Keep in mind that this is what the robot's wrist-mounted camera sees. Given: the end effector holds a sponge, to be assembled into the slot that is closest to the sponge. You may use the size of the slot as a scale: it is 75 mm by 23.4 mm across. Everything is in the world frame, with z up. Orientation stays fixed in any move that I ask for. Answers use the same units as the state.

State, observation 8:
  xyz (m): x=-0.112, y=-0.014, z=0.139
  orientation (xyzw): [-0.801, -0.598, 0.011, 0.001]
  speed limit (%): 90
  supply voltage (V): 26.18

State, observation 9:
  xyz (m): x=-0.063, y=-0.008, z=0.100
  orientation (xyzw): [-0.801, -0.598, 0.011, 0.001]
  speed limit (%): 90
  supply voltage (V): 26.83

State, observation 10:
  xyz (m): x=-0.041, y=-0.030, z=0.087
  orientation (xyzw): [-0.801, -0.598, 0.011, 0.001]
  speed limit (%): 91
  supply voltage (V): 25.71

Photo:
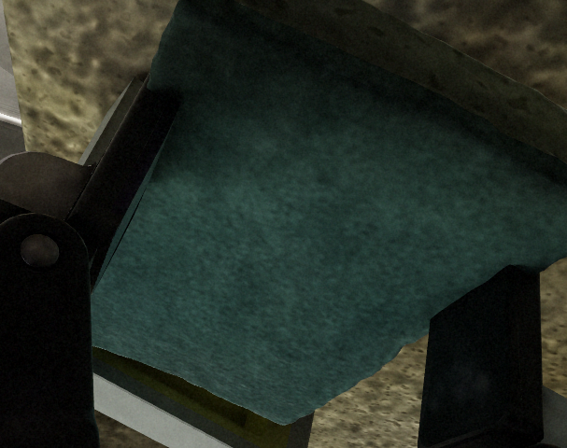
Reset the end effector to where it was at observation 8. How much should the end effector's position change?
x=-0.071, y=0.016, z=0.052
